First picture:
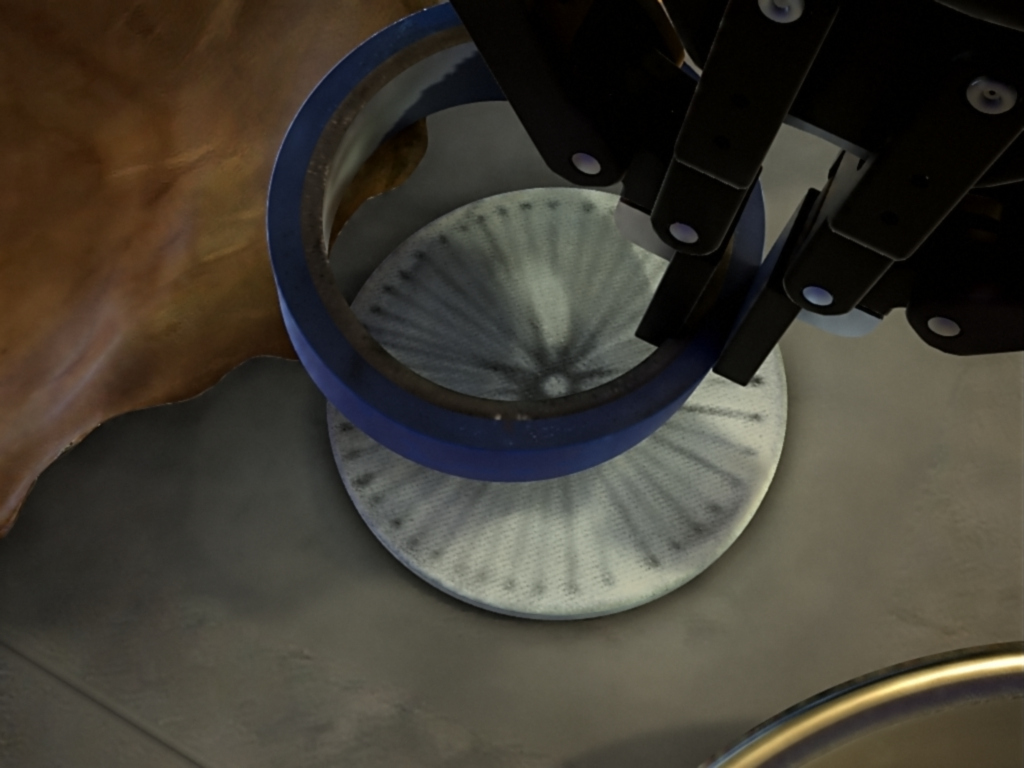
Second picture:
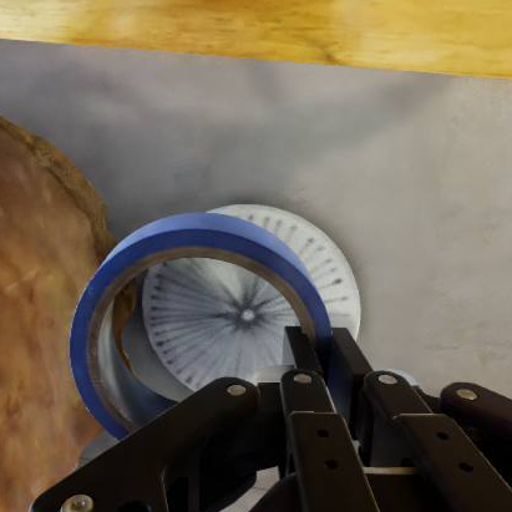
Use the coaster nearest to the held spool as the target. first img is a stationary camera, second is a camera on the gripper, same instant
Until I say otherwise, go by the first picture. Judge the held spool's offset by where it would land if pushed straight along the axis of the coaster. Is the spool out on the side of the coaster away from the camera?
Yes
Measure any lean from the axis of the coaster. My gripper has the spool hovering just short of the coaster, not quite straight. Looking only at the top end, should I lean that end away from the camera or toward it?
Away from the camera.
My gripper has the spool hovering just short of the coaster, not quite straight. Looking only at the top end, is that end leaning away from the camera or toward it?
Toward the camera.
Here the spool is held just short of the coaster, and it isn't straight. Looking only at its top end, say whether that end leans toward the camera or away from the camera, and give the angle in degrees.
Toward the camera, 4°
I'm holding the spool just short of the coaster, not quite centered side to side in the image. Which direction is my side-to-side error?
Leftward.
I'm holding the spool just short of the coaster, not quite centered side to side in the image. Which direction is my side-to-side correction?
Rightward.
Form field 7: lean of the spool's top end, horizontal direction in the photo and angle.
Right, 6°
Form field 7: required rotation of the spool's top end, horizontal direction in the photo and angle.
Left, 6°
